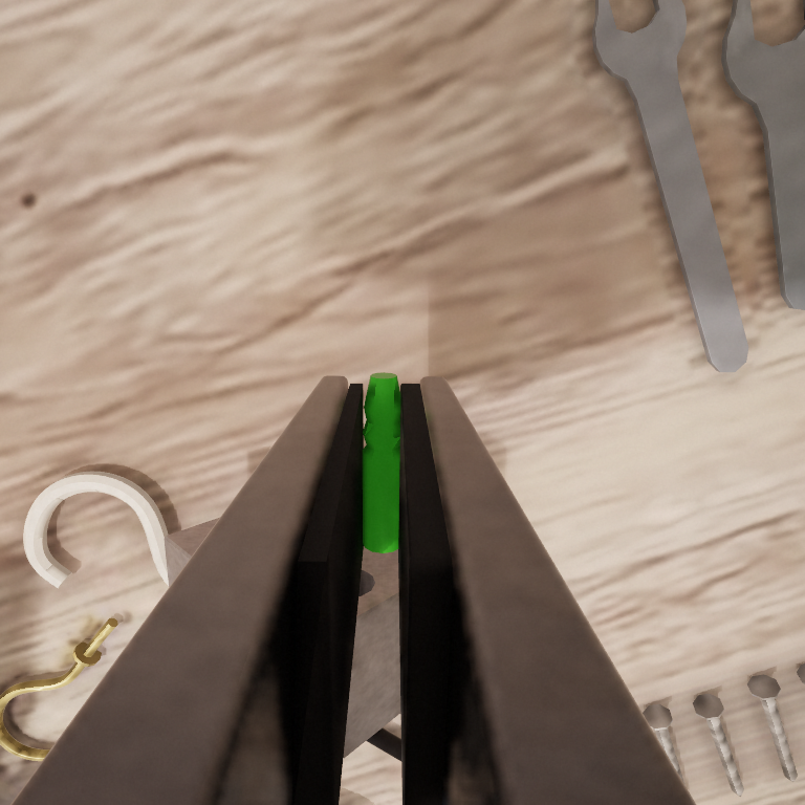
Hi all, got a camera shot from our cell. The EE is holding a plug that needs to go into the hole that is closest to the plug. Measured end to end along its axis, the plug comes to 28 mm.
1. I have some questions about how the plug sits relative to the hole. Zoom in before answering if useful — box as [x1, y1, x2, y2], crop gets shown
[220, 360, 580, 720]
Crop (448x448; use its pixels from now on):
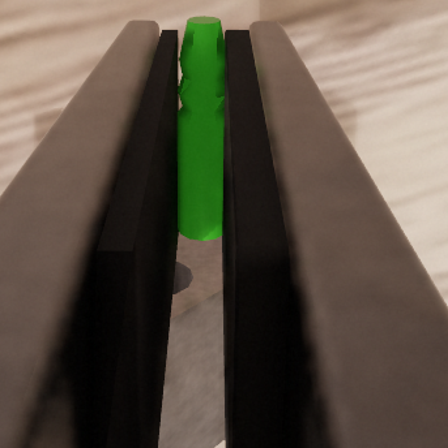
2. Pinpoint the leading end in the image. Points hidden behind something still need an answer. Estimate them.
(202, 227)
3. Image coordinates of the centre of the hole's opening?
(161, 277)
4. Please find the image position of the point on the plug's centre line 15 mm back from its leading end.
(203, 120)
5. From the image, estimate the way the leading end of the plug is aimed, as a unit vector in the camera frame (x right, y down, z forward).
[-0.01, 0.96, 0.28]
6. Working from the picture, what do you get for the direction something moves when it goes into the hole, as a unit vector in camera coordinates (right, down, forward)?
[-0.02, 0.96, 0.26]
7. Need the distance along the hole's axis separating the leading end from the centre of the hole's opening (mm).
12
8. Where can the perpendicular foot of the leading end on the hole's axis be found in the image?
(160, 204)
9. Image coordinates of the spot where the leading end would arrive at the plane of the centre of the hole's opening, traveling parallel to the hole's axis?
(201, 303)
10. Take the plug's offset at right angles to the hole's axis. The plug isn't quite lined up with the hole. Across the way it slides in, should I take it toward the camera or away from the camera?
away
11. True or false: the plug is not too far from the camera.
True
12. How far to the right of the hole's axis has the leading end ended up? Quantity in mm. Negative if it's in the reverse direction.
6
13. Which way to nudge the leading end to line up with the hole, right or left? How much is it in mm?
6 mm left
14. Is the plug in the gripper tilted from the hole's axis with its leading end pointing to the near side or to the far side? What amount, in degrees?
1° to the far side
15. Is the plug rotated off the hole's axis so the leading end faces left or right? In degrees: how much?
0°
